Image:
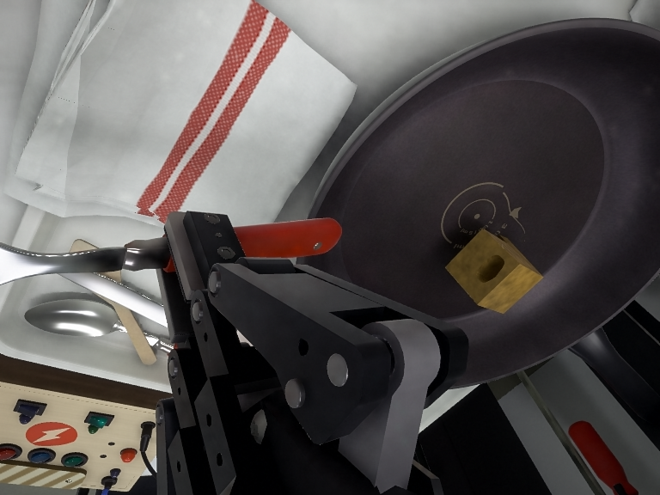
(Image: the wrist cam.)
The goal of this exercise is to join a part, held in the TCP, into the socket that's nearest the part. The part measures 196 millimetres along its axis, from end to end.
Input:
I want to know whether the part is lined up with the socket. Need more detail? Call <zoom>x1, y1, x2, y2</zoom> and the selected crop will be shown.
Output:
<zoom>230, 60, 590, 420</zoom>
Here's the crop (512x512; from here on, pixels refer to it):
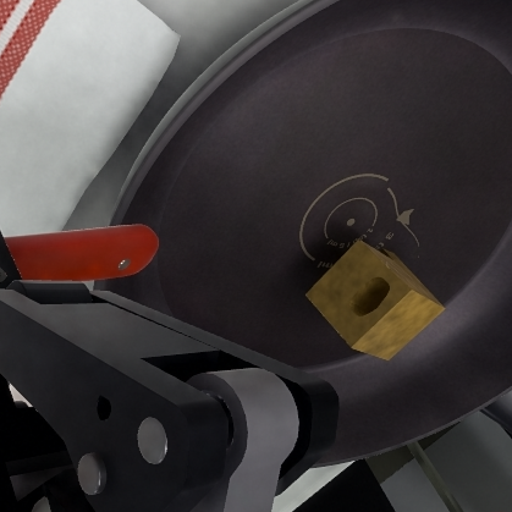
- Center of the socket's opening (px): (369, 296)
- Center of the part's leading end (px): (151, 248)
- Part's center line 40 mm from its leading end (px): (61, 258)
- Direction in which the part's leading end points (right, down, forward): [0.69, -0.10, 0.72]
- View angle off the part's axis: 43°
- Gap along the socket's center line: 151.6 mm
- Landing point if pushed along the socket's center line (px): (353, 326)
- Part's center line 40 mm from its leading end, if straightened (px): (60, 212)
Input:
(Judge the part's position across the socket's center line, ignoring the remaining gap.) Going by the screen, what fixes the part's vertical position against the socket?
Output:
Bring it higher
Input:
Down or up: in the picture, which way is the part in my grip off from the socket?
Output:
down
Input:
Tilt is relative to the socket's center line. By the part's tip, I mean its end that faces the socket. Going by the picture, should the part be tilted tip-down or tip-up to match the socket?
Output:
tip-down
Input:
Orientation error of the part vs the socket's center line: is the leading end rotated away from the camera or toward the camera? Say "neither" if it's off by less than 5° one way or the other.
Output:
Away
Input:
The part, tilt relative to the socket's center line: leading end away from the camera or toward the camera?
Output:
Away
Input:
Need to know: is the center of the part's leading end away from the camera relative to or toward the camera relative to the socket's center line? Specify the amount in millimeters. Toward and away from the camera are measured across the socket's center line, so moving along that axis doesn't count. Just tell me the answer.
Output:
Away, 1.3 mm
